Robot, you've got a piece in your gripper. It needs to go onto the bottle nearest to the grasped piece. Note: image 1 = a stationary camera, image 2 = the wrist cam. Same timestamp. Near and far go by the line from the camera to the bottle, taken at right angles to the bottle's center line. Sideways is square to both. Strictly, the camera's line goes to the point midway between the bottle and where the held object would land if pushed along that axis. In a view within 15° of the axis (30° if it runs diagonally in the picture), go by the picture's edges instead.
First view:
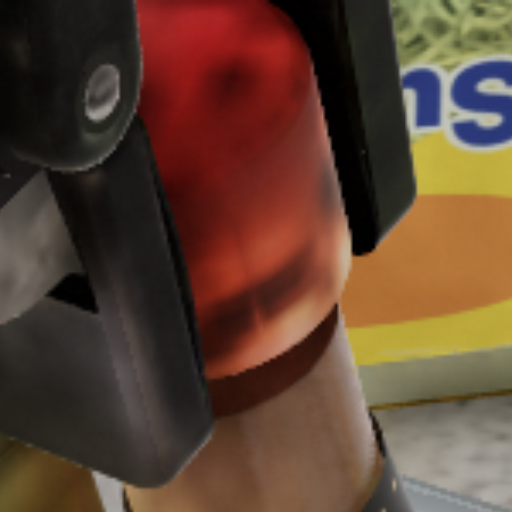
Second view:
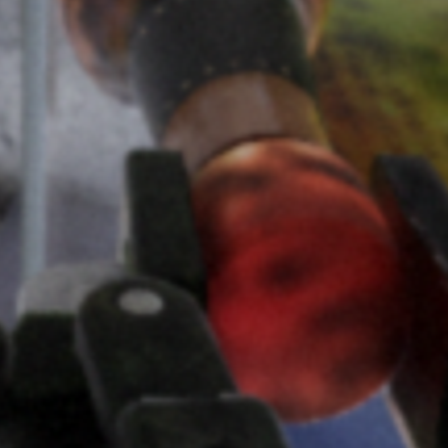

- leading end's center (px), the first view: [191, 270]
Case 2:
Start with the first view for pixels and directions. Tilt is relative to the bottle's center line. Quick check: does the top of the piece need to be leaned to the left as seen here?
Yes.
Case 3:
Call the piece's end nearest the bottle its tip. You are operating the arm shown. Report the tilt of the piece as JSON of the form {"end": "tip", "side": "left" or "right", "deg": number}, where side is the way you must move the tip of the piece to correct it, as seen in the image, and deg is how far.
{"end": "tip", "side": "right", "deg": 3}
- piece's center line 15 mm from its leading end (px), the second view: [292, 297]
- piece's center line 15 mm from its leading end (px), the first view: [162, 133]
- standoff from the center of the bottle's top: 6.4 mm
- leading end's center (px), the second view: [271, 236]
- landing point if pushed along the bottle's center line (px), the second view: [263, 211]
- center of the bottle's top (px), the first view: [209, 328]
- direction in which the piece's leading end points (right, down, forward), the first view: [0.25, 0.64, 0.73]
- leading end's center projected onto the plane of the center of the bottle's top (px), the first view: [208, 326]
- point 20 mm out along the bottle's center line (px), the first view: [155, 147]
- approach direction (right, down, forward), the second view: [0.00, -0.46, 0.89]
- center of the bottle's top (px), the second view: [264, 209]
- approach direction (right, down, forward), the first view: [0.31, 0.65, 0.69]
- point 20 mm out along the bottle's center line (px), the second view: [293, 296]
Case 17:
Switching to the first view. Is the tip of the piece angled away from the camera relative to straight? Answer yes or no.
yes
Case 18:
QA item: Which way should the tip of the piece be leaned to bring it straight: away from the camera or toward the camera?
The tip should be leaned 2° toward the camera.
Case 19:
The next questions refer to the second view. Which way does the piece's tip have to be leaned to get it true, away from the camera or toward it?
Toward
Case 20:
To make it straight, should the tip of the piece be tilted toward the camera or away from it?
The tip should be tilted 4° toward the camera.
